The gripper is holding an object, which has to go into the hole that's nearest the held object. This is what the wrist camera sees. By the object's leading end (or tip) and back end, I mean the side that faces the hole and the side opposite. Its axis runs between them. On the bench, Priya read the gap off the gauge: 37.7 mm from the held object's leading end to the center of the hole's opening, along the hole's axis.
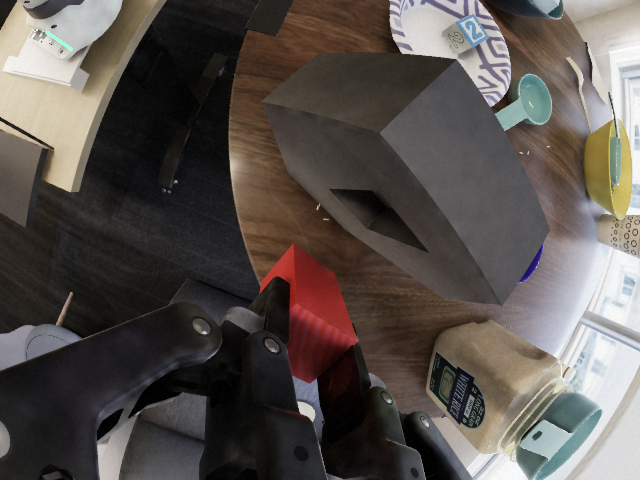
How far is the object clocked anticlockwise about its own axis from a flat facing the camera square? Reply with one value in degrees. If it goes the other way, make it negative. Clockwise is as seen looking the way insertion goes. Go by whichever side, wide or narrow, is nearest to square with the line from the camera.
-23
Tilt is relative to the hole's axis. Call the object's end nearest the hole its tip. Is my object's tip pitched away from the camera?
No.
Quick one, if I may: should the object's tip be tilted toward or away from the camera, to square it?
Away
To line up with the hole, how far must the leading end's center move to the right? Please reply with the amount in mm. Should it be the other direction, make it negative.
-5
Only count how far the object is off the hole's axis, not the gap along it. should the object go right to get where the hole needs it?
no
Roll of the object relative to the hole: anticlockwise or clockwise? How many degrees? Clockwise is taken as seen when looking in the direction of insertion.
0°
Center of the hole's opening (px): (370, 214)
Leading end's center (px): (320, 284)
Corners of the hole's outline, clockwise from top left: (328, 188), (377, 190), (429, 253), (366, 228)
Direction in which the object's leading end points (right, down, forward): [0.64, -0.74, -0.19]
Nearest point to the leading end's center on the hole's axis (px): (312, 277)
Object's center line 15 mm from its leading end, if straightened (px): (297, 308)
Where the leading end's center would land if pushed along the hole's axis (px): (378, 222)
